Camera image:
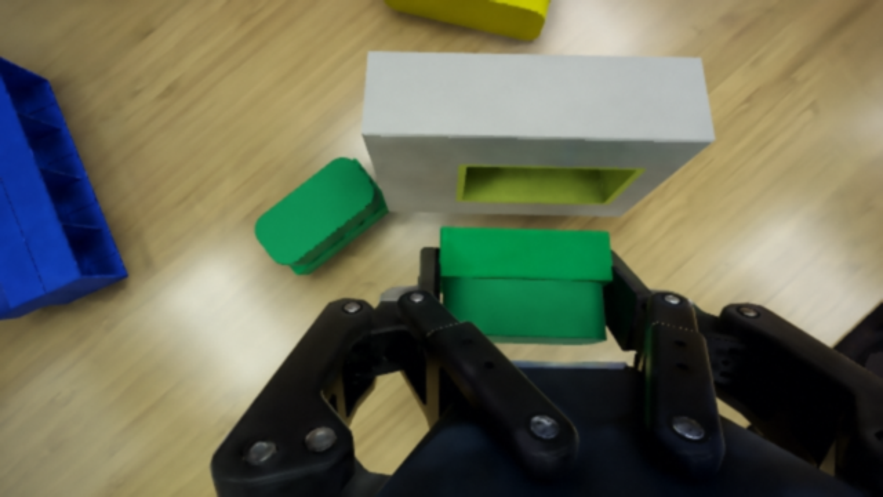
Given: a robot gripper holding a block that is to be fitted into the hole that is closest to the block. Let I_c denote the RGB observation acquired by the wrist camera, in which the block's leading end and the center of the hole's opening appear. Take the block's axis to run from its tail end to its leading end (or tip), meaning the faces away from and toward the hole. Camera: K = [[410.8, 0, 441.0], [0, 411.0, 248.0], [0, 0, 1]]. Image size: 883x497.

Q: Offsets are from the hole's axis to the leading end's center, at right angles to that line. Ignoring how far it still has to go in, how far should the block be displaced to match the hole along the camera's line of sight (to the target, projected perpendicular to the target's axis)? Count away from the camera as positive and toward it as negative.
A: +7.5 mm
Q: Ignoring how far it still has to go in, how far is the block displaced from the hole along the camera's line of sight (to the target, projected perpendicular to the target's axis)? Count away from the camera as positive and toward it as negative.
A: -7.5 mm
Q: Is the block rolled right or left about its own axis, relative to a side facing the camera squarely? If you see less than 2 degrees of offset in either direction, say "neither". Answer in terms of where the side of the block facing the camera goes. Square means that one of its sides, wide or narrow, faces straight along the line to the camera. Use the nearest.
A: Right
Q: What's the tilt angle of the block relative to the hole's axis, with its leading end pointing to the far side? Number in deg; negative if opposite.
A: 2
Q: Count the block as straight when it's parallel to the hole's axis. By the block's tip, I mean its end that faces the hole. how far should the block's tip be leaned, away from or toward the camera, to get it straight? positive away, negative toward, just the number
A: -2°
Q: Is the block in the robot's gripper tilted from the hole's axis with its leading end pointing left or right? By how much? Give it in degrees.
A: 0 degrees
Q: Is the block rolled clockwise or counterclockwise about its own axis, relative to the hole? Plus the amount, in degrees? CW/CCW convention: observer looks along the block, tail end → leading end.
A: 0 degrees
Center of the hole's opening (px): [541, 186]
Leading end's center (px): [517, 242]
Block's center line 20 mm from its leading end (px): [518, 290]
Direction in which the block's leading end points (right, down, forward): [0.03, -0.95, 0.31]
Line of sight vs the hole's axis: 66 degrees
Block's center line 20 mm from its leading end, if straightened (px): [518, 291]
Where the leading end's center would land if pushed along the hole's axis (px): [515, 181]
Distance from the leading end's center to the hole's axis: 13.1 mm
